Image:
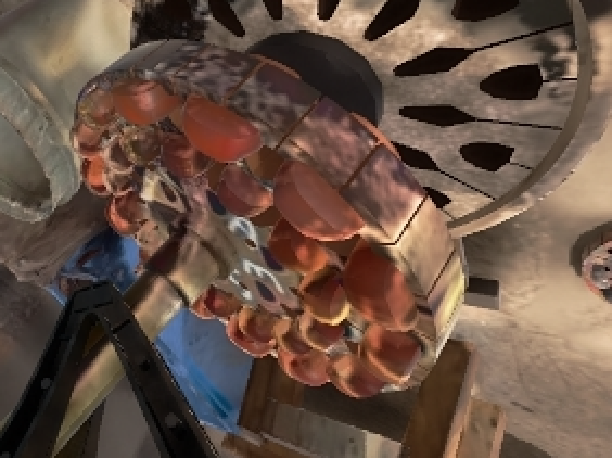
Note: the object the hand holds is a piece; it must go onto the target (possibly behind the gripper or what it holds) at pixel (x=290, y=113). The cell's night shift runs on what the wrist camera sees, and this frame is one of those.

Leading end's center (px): (244, 198)
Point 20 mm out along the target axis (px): (271, 144)
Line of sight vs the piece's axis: 59.5°
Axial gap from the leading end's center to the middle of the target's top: 39.4 mm
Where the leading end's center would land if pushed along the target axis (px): (283, 134)
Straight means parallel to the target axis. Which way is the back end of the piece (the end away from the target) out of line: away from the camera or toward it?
Away from the camera
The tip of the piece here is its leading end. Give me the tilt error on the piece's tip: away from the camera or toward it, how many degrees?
Toward the camera, 7.6°
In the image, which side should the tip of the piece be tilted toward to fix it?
Left
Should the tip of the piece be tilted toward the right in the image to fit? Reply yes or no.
no
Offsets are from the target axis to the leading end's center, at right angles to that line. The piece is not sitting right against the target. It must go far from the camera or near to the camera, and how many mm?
Near to the camera, by 10.8 mm.
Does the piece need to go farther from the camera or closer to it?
Closer to the camera, by 10.8 mm.
